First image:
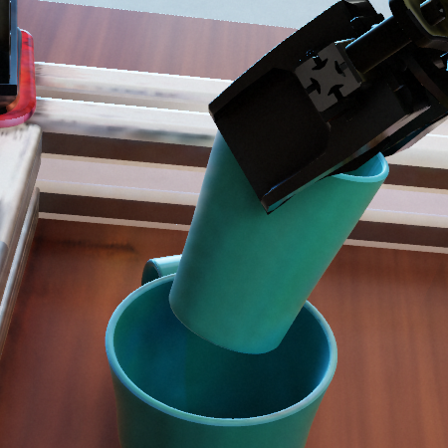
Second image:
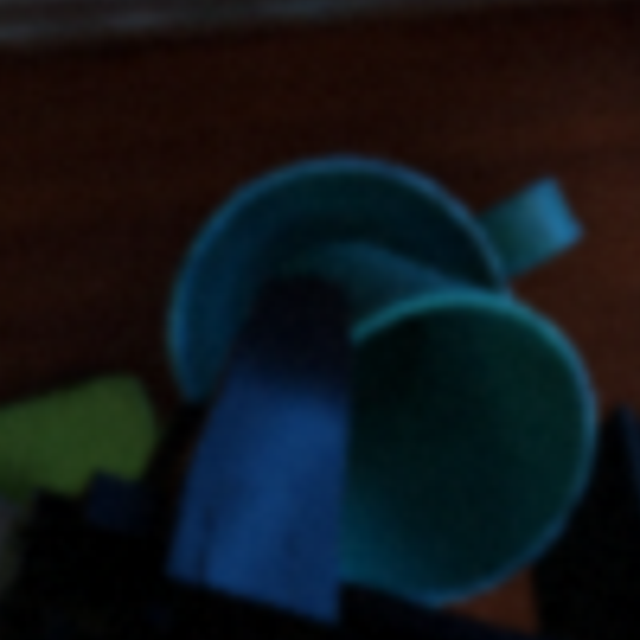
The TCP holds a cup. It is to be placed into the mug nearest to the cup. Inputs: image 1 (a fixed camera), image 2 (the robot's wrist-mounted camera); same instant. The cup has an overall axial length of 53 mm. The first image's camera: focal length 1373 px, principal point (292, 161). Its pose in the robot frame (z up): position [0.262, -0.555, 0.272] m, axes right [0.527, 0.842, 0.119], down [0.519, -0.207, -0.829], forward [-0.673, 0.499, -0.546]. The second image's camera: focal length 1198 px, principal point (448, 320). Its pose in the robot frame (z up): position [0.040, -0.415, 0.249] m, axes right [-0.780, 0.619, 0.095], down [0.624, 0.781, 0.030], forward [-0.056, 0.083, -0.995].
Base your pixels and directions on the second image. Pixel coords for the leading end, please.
(341, 330)
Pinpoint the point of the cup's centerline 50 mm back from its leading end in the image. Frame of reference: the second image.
(435, 446)
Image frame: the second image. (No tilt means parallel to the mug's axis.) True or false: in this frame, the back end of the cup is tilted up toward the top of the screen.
False
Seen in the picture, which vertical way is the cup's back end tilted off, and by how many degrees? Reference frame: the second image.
Down, 15°
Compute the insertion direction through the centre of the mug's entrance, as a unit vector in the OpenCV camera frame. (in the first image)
[-0.12, 0.83, 0.55]
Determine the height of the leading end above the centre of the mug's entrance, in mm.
7 mm
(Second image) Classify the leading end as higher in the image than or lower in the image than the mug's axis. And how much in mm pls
0 mm
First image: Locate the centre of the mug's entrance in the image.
(222, 340)
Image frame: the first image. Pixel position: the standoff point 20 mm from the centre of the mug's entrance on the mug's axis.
(230, 277)
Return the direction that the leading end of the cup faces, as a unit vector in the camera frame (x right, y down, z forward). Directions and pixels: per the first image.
[-0.39, 0.86, 0.33]
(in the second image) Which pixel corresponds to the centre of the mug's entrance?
(342, 330)
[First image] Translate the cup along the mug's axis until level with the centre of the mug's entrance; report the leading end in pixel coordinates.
(221, 340)
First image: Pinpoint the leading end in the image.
(224, 320)
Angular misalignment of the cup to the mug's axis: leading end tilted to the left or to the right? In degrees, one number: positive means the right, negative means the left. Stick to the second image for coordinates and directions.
-13
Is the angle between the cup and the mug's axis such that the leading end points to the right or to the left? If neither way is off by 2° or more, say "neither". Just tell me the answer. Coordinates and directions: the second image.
Left
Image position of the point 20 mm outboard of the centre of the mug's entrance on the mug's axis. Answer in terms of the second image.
(343, 335)
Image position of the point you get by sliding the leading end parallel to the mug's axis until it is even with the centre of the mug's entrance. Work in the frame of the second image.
(340, 329)
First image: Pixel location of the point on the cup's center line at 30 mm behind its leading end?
(270, 217)
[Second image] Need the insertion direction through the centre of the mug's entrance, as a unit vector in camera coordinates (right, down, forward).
[-0.10, -0.03, 1.00]
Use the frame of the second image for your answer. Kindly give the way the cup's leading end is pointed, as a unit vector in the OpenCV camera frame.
[-0.32, -0.28, 0.90]
